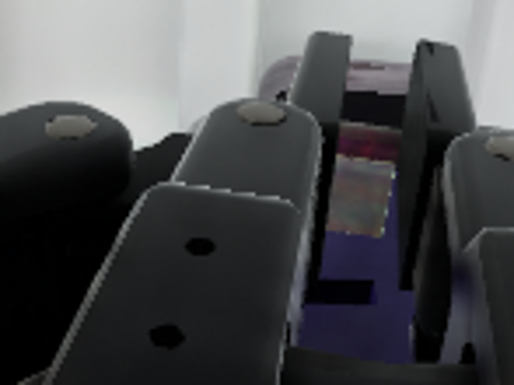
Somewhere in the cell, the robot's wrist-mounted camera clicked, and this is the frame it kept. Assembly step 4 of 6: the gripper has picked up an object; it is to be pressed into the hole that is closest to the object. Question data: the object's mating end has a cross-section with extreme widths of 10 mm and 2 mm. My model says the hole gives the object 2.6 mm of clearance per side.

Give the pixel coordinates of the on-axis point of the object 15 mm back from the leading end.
(366, 156)

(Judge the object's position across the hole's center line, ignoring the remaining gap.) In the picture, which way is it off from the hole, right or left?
right

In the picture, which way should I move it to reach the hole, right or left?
left

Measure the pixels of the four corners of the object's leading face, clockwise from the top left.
(324, 224), (381, 232), (381, 238), (324, 231)

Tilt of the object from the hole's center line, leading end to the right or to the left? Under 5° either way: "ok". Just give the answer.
ok

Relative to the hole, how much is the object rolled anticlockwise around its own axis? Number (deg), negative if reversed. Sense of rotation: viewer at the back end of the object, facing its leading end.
-7

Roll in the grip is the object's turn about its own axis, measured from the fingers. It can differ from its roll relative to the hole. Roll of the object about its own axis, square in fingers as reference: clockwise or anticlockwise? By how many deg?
1° anticlockwise

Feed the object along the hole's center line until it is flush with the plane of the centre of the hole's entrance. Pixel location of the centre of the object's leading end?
(345, 284)

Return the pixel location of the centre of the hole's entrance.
(333, 291)

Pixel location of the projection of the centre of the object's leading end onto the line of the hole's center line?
(341, 238)

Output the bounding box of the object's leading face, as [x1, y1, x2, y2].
[324, 224, 381, 238]

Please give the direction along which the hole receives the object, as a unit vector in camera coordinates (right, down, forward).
[-0.17, 0.84, 0.51]

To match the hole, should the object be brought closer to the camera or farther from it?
Closer

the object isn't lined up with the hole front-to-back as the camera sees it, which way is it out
back, away from the camera
